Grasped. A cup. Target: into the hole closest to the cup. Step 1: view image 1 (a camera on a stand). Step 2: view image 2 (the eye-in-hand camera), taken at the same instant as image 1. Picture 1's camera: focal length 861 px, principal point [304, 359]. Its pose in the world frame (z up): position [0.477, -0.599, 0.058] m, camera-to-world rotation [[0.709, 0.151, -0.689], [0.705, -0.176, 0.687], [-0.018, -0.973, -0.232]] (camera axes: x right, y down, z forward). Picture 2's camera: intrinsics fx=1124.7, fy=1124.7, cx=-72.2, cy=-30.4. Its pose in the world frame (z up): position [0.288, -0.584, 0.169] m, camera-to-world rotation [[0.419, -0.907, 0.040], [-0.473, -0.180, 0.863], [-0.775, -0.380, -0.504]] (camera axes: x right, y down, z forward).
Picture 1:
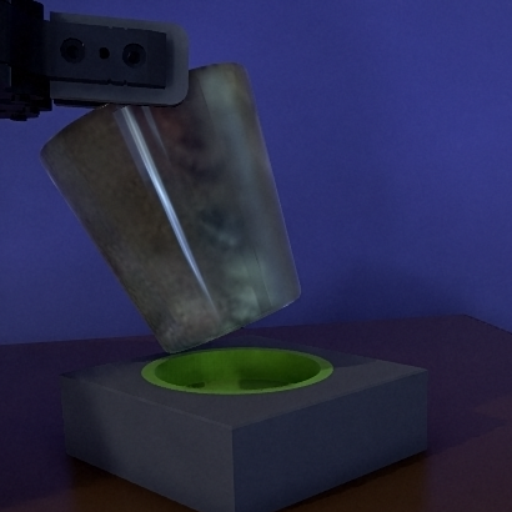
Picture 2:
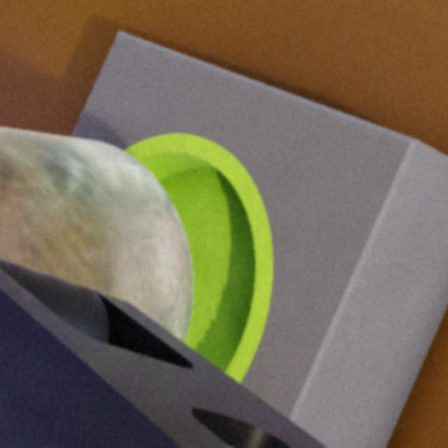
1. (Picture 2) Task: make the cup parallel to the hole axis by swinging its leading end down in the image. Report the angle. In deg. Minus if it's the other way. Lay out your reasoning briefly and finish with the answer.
Leading end at [98, 267]
10 mm back along its center line: [66, 275]
If it were straight, that would be at [64, 255]
The difference has a component of 18.4 px down in the image
At about 5.09 px/mm, that's 18.4 / 5.09 = 3.6 mm
Its rear end leans asin(3.6 / 10) = 21° that way, so its leading end points up in the image
Answer: 21
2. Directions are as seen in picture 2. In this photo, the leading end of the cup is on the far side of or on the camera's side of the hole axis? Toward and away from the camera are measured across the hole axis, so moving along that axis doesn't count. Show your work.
Picture 2: leading end at [98, 267], hole at [144, 286]
Picture 1: leading end at [234, 325], hole at [237, 368]
Let g be the gap along the axis, d the offset away from picture 2's camera, and s the offset downward in picture 2
s ≈ -0.5 mm
In picture 2 it looks 9.9 mm out along the axis: 0.69 g + 0.72 d = 9.9
In picture 1 it looks 14.6 mm out along the axis: 0.97 g + 0.19 d + 0.15 s = 14.6
Solving: g = 15.3 mm, d = -0.9 mm
Answer: camera's side
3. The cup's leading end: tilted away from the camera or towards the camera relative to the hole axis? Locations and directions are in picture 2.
away
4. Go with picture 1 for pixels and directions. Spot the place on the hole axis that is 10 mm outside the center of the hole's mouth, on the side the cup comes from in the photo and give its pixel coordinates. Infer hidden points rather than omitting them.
[236, 340]
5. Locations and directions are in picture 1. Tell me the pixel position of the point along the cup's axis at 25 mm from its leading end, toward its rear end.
[204, 257]
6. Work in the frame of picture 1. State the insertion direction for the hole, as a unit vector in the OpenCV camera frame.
[0.02, 0.97, 0.23]
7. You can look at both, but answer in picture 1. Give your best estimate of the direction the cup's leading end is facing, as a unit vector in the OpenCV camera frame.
[0.40, 0.91, 0.13]
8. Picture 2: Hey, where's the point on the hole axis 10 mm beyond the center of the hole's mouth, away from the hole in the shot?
[112, 275]
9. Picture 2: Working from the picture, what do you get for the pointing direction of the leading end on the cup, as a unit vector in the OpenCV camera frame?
[0.75, 0.01, 0.66]
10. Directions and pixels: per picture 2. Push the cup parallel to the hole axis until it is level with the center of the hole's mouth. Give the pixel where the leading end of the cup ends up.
[149, 285]
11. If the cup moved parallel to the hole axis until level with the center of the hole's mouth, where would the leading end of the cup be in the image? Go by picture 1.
[236, 369]
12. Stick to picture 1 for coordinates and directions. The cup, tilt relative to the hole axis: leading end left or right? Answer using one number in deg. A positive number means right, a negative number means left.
22
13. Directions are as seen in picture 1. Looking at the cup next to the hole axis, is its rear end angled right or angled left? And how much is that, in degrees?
22° left
